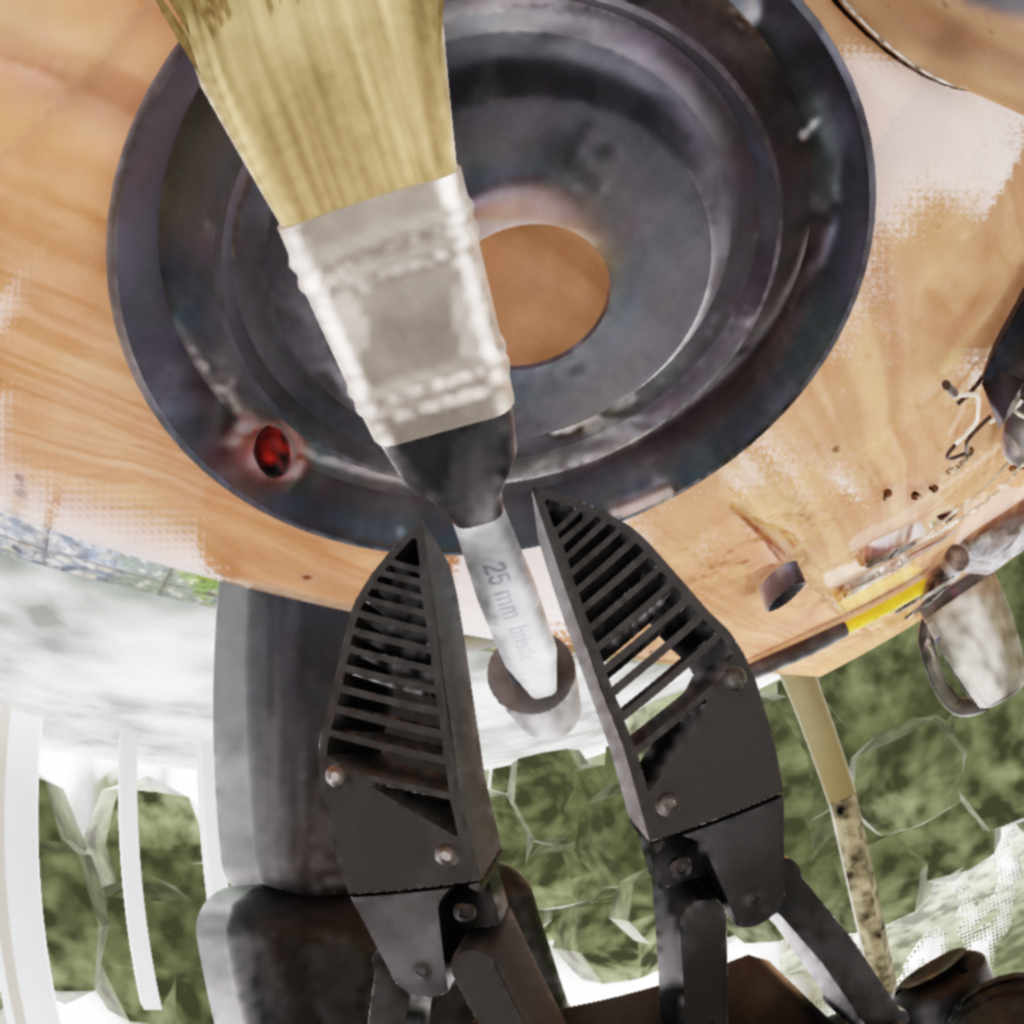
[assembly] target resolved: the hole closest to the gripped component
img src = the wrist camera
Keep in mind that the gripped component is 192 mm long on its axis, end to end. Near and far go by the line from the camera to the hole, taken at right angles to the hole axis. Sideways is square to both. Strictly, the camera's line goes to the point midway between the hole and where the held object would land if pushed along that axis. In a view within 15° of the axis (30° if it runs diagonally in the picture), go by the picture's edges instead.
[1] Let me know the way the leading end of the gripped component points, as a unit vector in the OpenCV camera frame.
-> [0.17, 0.62, 0.76]
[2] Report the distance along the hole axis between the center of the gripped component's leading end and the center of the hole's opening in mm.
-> 3 mm
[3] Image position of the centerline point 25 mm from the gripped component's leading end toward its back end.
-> (532, 660)
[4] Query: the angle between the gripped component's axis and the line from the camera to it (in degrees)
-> 21
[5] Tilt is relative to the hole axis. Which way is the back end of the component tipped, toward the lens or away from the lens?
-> Away from the lens
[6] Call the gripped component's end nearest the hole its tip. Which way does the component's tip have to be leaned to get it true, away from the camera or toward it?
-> Away
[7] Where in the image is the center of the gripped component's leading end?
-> (542, 688)
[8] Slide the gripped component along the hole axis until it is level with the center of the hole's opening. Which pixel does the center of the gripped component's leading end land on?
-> (543, 691)
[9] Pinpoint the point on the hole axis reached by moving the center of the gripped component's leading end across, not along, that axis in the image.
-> (529, 668)
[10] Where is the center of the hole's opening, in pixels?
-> (530, 671)
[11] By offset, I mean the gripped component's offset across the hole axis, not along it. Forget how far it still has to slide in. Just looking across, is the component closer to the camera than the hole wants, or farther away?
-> closer
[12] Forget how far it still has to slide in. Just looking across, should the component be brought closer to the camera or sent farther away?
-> farther away
